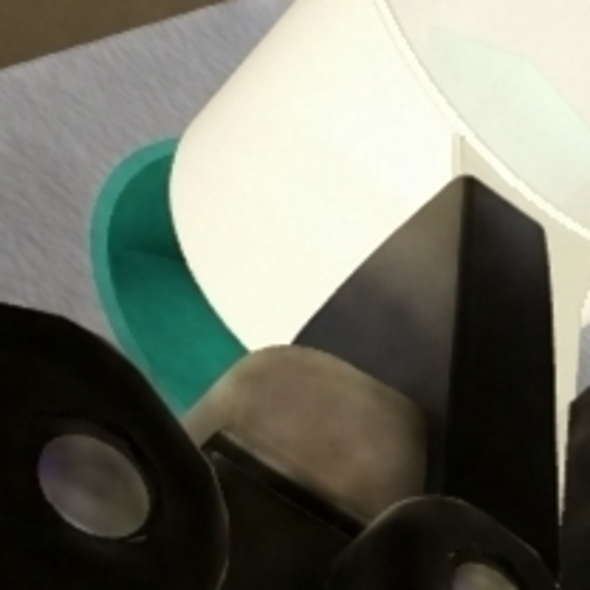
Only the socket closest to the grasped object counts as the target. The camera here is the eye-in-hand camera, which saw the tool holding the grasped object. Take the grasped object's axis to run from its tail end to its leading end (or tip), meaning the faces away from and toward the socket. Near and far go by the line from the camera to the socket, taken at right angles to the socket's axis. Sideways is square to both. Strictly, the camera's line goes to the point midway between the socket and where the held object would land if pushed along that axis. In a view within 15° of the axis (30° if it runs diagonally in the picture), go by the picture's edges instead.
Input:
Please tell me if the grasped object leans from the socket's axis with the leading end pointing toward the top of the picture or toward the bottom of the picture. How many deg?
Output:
1° up
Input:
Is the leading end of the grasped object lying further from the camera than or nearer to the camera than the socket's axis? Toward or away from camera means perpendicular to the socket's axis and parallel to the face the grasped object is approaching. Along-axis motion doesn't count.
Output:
Nearer
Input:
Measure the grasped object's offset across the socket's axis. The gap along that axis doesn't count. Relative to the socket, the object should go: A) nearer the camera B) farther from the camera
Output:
B
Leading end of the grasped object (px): (333, 265)
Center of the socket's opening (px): (292, 309)
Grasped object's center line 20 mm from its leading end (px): (449, 159)
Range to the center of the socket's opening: 17.2 cm
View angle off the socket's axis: 53°
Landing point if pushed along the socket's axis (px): (282, 313)
